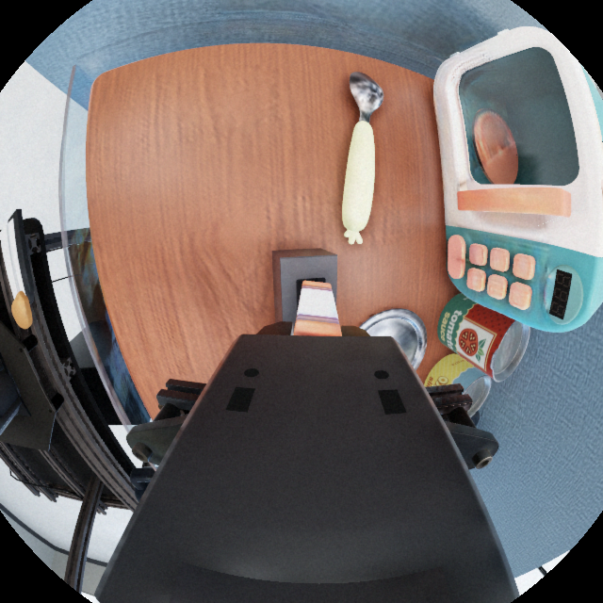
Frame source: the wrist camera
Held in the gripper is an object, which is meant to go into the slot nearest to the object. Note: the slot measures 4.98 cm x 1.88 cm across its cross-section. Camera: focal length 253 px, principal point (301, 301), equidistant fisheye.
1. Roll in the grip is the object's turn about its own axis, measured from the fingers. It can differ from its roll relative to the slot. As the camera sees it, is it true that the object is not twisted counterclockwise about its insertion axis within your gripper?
Yes

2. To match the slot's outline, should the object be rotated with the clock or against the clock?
against

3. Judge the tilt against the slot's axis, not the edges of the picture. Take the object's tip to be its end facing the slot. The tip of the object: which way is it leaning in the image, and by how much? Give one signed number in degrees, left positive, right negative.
-17°
